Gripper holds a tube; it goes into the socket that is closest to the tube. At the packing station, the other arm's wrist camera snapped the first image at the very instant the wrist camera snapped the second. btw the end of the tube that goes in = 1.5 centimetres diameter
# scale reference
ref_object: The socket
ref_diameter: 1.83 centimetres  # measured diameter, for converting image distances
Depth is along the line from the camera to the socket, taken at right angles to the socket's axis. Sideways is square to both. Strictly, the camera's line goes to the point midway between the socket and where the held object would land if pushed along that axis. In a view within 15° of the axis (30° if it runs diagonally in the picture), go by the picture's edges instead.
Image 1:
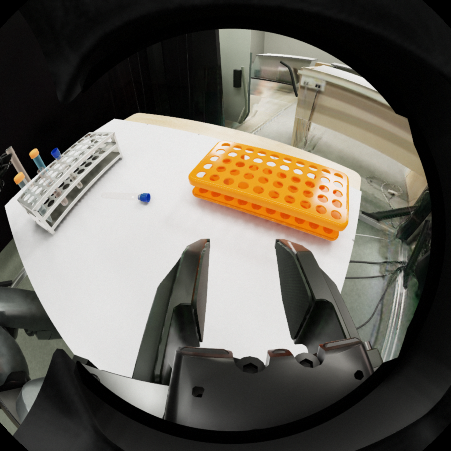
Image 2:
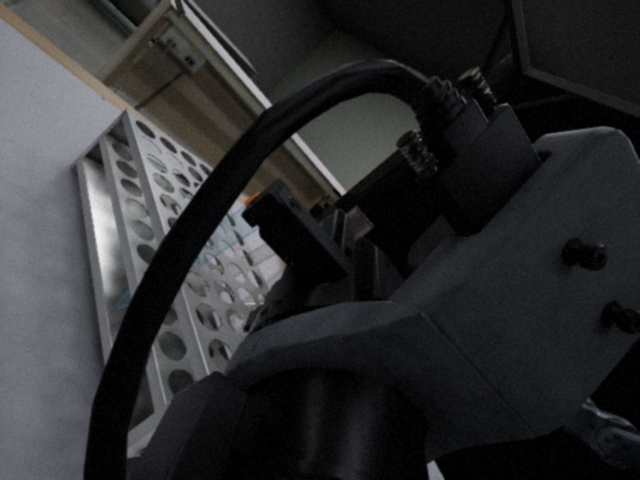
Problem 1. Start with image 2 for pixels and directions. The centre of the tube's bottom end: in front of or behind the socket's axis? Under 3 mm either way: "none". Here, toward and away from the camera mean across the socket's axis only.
in front
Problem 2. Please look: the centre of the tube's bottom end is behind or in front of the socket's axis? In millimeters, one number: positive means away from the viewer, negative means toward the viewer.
-5
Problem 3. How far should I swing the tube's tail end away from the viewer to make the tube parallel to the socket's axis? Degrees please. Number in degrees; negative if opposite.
-1
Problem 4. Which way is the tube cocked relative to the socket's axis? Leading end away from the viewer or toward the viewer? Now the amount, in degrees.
1° toward
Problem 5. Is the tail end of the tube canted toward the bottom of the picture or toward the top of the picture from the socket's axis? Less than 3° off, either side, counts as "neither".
neither
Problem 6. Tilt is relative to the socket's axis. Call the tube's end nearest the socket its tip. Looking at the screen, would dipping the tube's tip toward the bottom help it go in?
No
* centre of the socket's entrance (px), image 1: (34, 188)
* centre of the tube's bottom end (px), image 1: (32, 188)
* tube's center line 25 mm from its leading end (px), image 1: (26, 179)
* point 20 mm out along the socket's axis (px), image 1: (29, 181)
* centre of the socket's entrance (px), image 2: (236, 322)
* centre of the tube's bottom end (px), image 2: (235, 322)
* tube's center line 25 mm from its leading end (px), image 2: (265, 297)
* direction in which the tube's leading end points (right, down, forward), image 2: [-0.76, 0.63, 0.18]
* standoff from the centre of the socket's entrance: 2 mm
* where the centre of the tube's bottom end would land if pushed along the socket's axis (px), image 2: (232, 324)
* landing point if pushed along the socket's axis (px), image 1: (33, 189)
